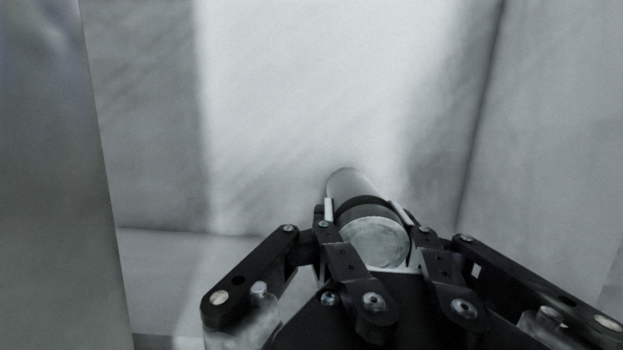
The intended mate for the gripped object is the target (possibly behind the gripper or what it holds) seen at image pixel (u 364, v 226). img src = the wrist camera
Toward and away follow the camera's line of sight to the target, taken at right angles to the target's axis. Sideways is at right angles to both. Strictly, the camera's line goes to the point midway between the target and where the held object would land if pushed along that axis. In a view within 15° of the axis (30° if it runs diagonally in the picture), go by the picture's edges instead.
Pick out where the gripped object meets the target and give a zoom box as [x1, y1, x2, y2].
[290, 190, 420, 320]
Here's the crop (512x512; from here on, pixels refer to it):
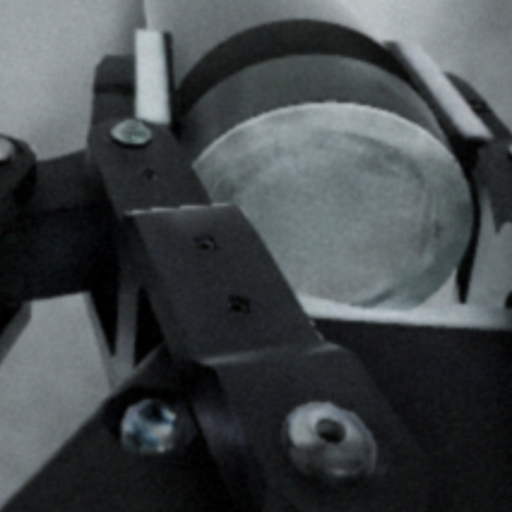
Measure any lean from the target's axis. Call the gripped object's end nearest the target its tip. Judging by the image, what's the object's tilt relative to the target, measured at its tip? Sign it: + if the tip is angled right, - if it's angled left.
5.7°
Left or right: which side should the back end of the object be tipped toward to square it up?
Right
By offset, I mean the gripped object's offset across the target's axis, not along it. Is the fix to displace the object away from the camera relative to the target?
No
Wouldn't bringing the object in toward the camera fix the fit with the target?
Yes
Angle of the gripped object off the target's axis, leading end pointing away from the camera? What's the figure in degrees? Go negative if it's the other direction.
-9.0
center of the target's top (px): (293, 142)
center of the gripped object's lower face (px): (303, 170)
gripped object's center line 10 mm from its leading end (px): (315, 215)
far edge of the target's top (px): (339, 251)
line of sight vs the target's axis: 27.7°
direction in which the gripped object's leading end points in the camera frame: [0.06, -0.40, 0.92]
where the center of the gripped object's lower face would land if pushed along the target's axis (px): (297, 156)
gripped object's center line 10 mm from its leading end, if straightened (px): (318, 204)
